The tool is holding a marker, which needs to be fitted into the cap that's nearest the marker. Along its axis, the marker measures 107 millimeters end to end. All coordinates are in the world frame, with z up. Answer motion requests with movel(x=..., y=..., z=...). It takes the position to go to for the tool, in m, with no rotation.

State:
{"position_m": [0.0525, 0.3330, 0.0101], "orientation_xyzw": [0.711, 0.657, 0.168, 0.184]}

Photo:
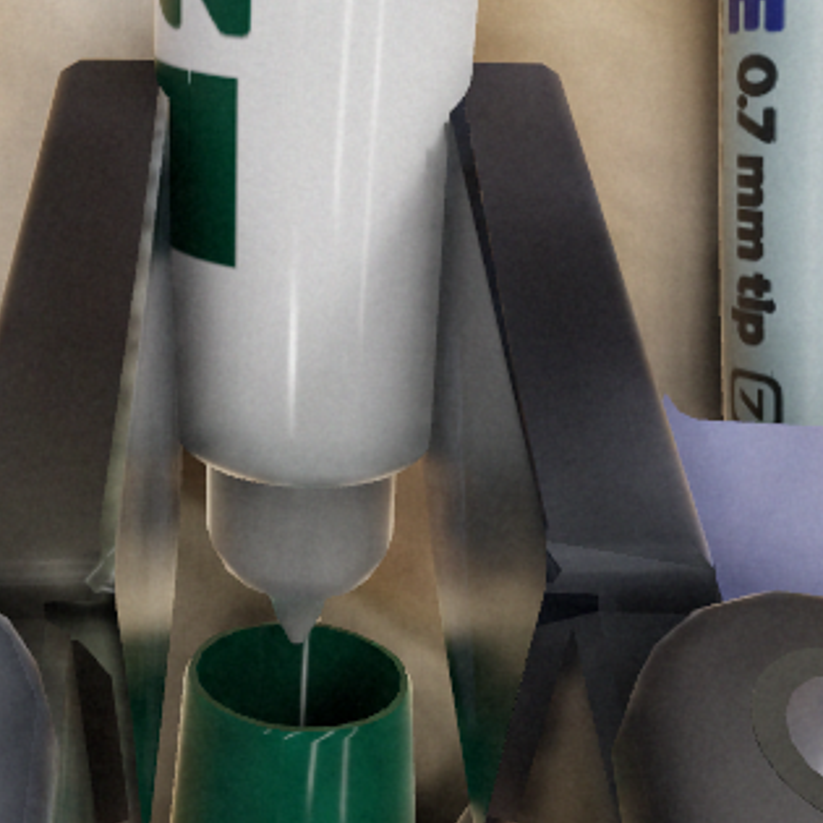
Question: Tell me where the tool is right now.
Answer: [0.0525, 0.3330, 0.0101]
